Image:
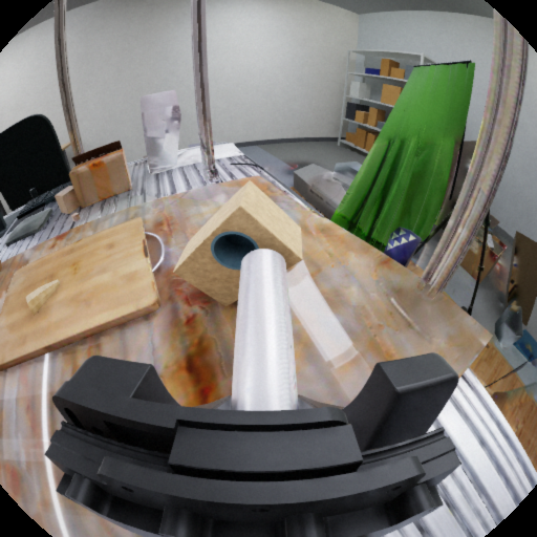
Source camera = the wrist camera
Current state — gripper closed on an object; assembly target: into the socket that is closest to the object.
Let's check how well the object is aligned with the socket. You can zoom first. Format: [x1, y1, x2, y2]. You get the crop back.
[100, 200, 390, 490]
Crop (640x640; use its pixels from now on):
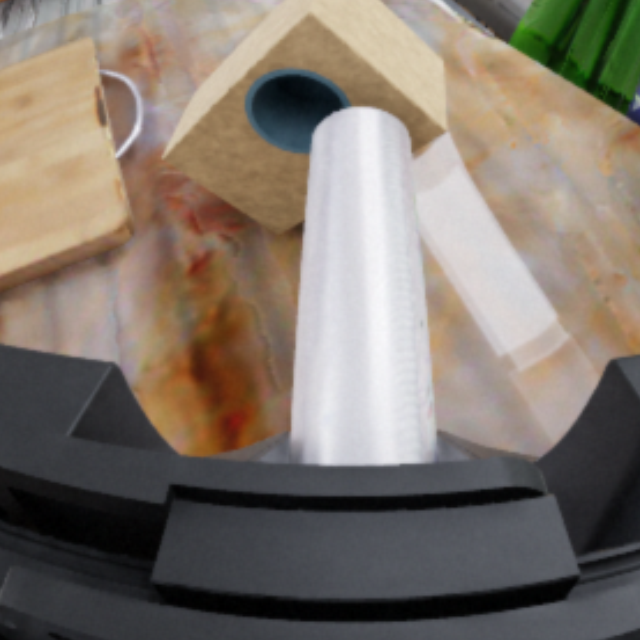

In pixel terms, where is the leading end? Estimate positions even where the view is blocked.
x=361, y=143

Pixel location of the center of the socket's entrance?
x=298, y=113

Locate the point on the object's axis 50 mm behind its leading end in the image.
x=361, y=242

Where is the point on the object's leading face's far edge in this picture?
x=352, y=175

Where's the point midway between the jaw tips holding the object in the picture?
x=360, y=443

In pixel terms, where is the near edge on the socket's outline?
x=304, y=75

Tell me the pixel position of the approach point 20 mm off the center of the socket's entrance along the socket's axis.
x=289, y=145

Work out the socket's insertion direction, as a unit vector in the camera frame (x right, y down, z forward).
[0.08, -0.69, 0.72]

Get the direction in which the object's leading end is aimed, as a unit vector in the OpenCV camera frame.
[-0.02, -0.71, 0.71]

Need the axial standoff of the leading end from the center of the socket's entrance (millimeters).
12.0 mm

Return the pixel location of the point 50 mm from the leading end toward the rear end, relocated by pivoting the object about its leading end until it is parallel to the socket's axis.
x=348, y=240

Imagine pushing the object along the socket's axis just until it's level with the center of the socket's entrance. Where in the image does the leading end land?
x=363, y=124

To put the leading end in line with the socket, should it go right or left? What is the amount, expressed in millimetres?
Left, 28.8 mm

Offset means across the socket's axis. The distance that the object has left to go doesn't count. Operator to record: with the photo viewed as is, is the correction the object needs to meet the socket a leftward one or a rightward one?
Leftward

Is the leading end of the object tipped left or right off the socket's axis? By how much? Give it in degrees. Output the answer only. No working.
Left, 5.6 degrees

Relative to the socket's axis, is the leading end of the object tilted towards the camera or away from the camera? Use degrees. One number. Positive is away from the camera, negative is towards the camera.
0.0
